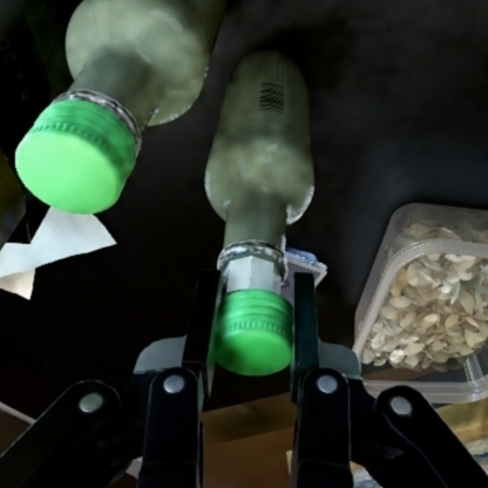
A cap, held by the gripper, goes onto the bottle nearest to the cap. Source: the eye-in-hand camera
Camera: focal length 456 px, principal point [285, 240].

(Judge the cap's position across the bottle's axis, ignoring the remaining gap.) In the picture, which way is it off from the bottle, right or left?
right
